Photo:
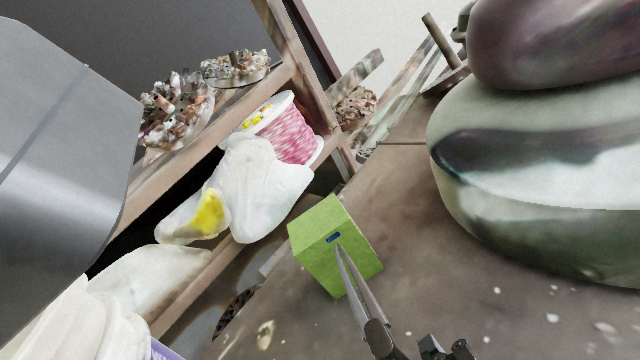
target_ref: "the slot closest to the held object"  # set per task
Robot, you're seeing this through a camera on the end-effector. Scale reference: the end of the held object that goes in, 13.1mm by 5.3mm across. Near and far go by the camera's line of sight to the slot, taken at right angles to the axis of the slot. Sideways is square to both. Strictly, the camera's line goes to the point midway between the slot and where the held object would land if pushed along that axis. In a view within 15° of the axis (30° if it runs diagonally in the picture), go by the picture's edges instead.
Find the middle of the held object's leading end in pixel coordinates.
(336, 245)

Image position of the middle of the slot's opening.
(333, 237)

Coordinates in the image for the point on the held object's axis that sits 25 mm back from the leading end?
(346, 266)

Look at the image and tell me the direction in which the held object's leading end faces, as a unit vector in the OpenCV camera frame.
[-0.26, -0.46, 0.85]

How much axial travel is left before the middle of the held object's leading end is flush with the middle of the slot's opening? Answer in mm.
9 mm

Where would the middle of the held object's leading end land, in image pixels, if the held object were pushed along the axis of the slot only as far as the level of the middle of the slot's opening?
(333, 239)

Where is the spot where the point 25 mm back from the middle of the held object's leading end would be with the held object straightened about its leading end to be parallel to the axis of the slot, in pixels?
(345, 264)

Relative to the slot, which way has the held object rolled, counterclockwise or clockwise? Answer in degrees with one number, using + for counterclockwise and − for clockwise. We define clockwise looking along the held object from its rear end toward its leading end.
+2

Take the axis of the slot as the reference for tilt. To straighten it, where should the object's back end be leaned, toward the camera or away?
It should be leaned toward the camera.

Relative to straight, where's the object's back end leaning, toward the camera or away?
It's leaning away from the camera.
